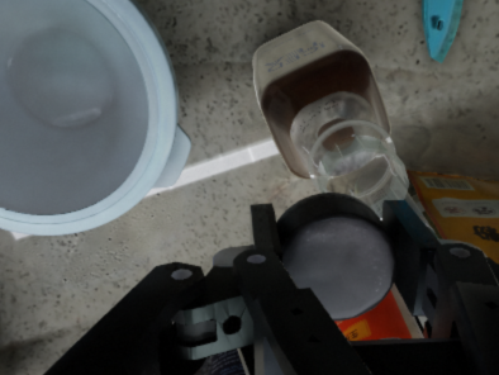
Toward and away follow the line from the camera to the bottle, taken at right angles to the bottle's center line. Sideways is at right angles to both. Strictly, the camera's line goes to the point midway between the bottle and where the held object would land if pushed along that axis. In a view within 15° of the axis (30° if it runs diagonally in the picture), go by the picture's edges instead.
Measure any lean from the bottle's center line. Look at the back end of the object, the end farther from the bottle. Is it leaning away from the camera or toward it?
Toward it
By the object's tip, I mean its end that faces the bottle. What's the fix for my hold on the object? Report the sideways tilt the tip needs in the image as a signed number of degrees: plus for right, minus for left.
2°
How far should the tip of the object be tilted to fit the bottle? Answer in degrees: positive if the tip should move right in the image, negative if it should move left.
+2°
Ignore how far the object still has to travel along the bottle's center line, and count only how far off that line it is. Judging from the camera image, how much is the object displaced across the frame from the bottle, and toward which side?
20.9 mm toward the left
